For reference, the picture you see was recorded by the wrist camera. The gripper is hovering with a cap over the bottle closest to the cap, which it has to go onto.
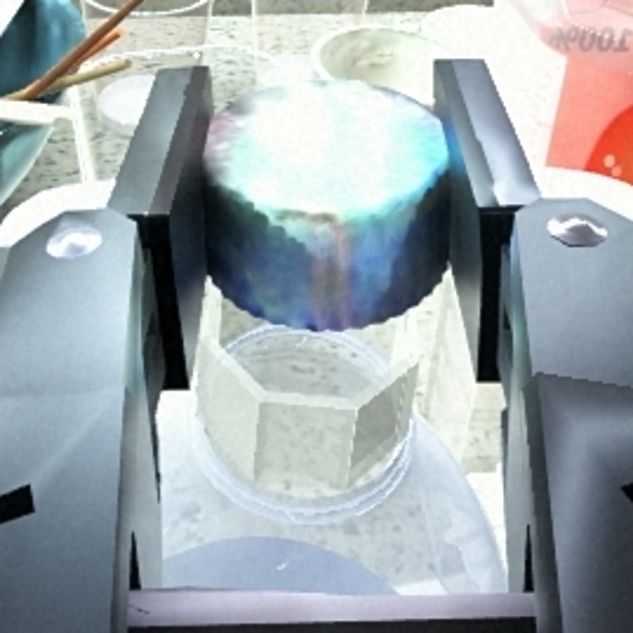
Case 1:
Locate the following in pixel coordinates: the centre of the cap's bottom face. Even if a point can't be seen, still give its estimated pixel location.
[325, 239]

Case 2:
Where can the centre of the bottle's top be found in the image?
[311, 314]

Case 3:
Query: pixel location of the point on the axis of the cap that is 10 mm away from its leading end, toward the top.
[324, 176]

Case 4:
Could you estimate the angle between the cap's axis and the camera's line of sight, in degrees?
52°

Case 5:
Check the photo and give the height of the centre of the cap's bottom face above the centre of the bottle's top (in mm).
3 mm

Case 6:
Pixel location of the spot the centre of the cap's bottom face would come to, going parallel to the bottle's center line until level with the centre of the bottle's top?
[323, 259]

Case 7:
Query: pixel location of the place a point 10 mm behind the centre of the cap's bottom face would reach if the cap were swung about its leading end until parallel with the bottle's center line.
[332, 177]

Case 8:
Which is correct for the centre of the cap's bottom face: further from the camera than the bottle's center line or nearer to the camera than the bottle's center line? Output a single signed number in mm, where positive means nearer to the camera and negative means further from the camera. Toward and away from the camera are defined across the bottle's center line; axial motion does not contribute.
-10

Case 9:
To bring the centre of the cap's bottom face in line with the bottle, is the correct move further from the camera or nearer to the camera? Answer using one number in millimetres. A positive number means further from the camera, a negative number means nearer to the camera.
-10

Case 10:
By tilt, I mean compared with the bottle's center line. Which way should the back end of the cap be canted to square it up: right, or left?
It should be canted right.

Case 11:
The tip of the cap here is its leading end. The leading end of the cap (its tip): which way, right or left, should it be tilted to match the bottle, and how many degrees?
Left, 6°
